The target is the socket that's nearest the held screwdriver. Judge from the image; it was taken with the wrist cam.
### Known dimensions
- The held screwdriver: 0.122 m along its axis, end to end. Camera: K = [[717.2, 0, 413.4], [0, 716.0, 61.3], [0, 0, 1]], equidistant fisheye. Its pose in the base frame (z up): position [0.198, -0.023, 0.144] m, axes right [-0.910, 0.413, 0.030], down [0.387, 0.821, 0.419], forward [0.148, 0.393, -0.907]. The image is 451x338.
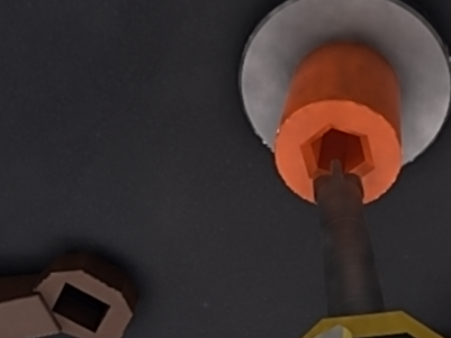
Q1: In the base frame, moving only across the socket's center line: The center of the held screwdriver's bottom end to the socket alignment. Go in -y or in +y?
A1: -y

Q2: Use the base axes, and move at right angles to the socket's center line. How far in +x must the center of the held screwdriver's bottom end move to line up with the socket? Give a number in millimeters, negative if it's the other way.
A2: -0.9

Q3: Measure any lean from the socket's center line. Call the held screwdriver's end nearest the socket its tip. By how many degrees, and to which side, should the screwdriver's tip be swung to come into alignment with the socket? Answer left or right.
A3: 6.1 degrees, right

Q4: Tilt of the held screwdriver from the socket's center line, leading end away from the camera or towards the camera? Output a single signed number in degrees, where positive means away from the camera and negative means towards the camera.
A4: 9.2

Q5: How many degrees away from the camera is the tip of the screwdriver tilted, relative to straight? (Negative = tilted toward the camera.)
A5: 9.2°

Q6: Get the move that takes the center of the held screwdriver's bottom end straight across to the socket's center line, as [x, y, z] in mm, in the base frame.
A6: [-0.9, -1.9, 0.0]

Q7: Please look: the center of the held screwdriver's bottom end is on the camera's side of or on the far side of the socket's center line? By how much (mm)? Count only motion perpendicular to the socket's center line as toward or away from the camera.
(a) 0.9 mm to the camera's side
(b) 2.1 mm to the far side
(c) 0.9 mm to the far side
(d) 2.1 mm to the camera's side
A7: b

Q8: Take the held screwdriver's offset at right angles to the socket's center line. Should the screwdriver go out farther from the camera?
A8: No

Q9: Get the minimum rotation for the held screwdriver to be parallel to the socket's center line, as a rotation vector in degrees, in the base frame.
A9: [-4, 10, 0]
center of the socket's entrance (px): [337, 157]
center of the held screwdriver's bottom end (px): [336, 177]
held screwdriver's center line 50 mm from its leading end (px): [357, 317]
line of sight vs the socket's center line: 32.6 deg
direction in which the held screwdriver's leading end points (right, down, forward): [-0.16, -0.28, 0.95]
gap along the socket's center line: 4.8 mm
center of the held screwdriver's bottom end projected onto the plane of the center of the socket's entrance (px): [337, 165]
